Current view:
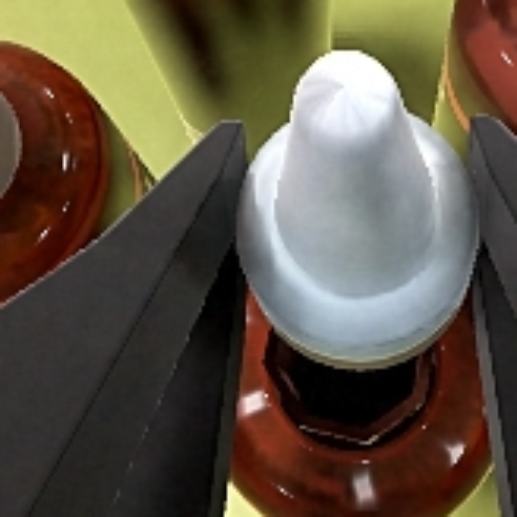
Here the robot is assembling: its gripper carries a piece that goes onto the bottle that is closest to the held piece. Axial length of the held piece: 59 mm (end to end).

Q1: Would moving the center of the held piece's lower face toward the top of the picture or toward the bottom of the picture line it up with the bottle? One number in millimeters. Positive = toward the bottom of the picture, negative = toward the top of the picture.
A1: 10.4
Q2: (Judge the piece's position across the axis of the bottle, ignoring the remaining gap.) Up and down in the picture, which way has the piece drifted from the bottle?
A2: Up
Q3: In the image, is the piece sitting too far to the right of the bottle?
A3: Yes
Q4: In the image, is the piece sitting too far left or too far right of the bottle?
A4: Right
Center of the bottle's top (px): x=350, y=345
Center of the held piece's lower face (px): x=359, y=254
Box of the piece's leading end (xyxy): [251, 149, 469, 370]
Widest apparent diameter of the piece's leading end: 223 px
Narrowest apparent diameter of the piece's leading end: 219 px
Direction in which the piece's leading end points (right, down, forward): [0.03, 0.42, 0.91]
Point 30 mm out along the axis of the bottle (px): x=342, y=311
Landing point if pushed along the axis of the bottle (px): x=360, y=262
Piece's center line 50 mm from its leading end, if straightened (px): x=350, y=131
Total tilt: 0°
